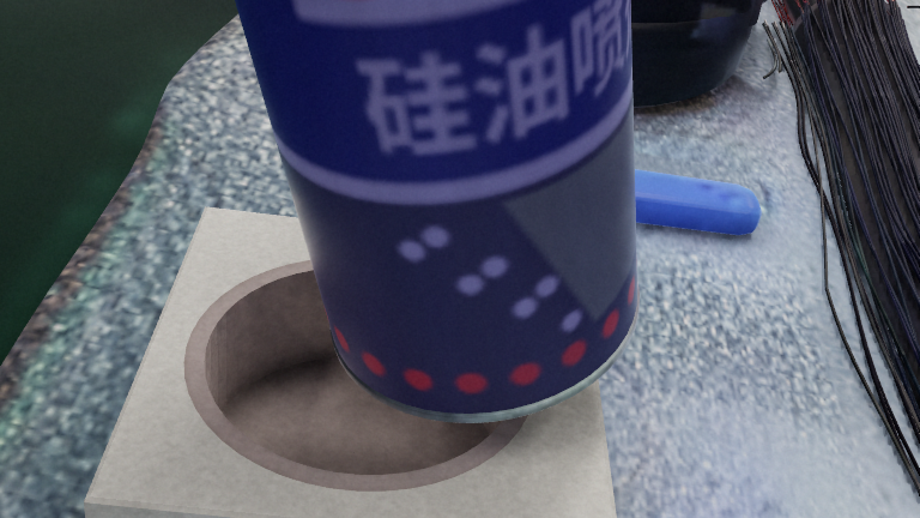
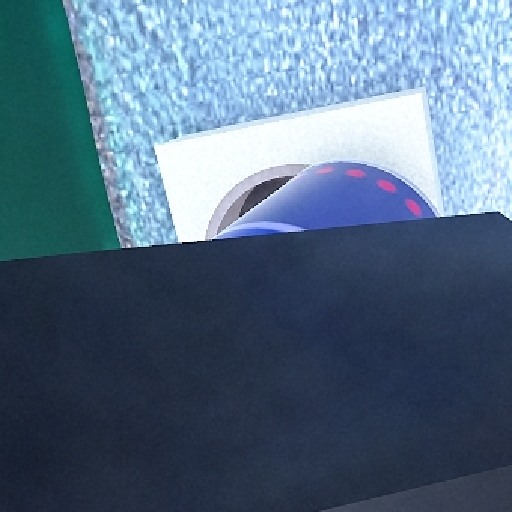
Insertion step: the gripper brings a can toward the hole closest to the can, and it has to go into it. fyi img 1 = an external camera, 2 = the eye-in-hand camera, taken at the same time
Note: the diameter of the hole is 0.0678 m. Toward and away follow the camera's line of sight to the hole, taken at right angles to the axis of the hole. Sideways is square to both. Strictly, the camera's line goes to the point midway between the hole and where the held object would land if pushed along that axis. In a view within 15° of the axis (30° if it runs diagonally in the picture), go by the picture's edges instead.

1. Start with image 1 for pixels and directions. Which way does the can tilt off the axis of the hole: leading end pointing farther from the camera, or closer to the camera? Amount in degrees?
farther, 7°

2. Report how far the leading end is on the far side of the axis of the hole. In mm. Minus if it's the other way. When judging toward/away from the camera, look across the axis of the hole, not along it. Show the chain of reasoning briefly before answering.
Image 1: leading end at (483, 306), hole at (363, 358)
Image 2: leading end at (356, 252), hole at (299, 265)
Let g be the gap along the axis, d the offset away from image 1's camera, and s the offset to the right in image 1
s ≈ 24.4 mm
In image 1 it looks 13.8 mm out along the axis: 0.76 g + 0.65 d - 0.05 s = 13.8
In image 2 it looks -14.8 mm out along the axis: 0.38 g - 0.69 d - 0.62 s = -14.8
Solving: g = 13.7 mm, d = 7.1 mm
Answer: +7.1

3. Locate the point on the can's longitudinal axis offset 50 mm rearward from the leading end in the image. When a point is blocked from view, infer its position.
(453, 112)

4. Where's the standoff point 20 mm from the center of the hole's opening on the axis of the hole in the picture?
(370, 286)

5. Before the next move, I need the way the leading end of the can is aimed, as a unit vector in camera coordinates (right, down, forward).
[0.13, 0.75, 0.65]

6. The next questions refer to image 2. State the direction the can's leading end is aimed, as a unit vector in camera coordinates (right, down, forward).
[0.46, -0.43, 0.78]

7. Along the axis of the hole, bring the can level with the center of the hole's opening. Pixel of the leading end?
(361, 241)

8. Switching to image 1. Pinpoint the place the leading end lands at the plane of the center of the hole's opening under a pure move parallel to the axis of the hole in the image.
(475, 353)
